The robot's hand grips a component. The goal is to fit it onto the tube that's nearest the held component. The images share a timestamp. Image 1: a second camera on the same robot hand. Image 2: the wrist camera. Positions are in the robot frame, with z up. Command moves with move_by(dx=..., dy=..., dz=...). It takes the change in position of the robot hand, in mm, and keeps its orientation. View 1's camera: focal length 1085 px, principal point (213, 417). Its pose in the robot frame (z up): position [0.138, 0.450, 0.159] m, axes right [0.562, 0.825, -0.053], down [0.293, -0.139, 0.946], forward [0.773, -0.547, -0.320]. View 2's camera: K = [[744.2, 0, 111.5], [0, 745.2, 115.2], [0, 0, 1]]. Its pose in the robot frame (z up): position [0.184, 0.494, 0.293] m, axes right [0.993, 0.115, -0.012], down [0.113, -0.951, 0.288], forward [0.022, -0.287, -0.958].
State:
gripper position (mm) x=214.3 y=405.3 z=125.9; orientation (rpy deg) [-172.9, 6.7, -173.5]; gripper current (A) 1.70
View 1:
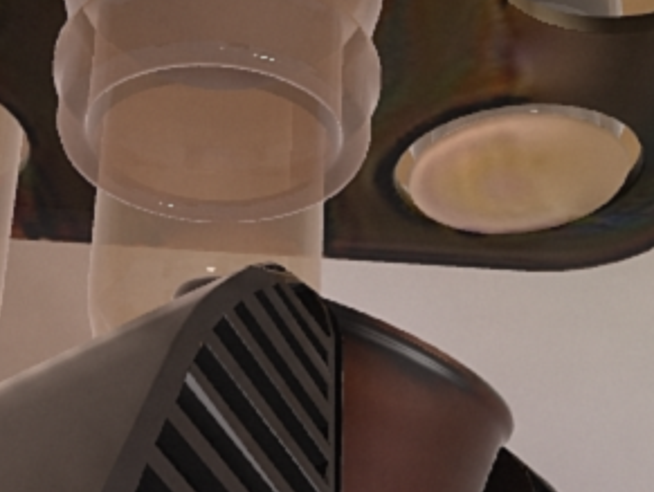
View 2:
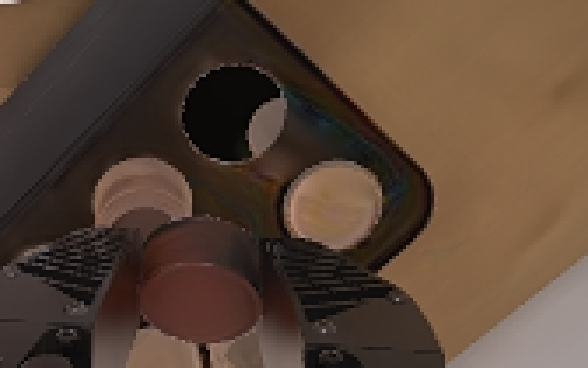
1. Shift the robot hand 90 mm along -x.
move_by(dx=-90.0, dy=0.0, dz=0.0)
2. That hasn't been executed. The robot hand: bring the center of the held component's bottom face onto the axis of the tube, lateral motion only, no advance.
move_by(dx=-13.2, dy=-5.2, dz=0.0)
